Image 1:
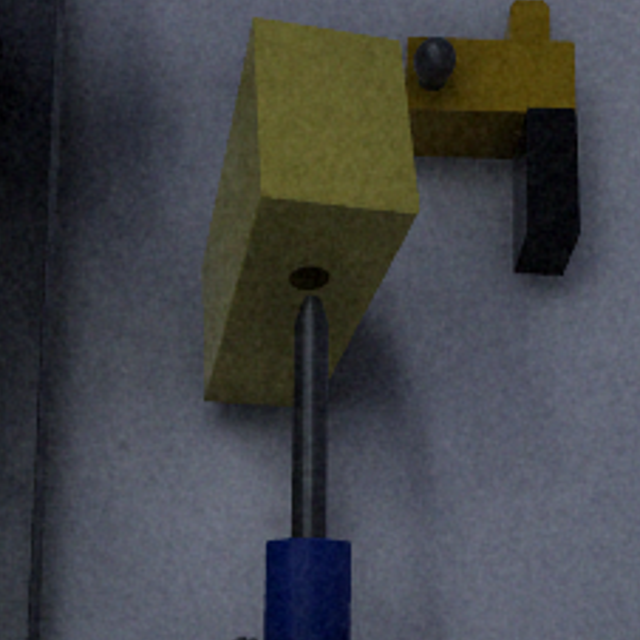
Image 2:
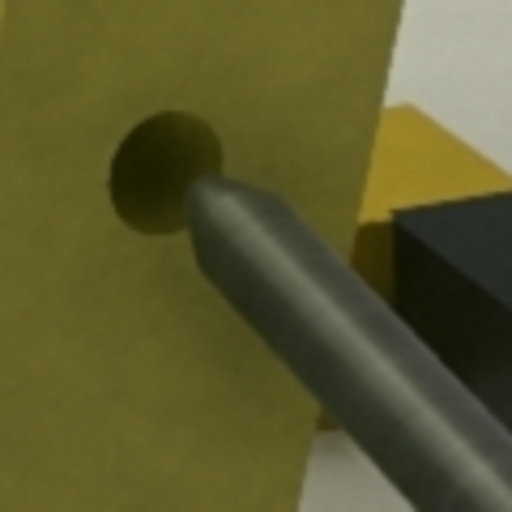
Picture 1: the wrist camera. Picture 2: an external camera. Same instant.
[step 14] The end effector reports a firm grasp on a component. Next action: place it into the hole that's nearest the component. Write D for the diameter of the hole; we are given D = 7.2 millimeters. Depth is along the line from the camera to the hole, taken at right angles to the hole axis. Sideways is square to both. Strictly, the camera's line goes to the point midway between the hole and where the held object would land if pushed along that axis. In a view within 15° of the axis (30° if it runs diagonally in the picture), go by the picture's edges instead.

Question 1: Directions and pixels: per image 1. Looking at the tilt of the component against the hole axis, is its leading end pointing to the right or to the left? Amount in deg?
4° right

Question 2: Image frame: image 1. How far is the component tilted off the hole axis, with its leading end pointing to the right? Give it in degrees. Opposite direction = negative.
+4

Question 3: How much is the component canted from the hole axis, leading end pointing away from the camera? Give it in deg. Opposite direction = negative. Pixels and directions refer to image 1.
-10

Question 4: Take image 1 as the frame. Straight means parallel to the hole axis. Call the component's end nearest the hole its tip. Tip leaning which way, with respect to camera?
Toward the camera.
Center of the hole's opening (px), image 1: (309, 278)
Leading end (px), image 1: (311, 297)
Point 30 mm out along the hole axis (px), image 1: (319, 433)
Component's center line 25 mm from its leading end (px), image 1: (310, 436)
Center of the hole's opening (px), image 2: (166, 173)
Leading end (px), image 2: (205, 195)
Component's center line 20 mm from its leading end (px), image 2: (375, 379)
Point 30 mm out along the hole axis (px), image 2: (464, 349)
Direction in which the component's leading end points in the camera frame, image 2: [-0.33, -0.39, 0.86]
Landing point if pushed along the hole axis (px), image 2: (170, 175)
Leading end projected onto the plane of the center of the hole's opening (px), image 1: (310, 278)
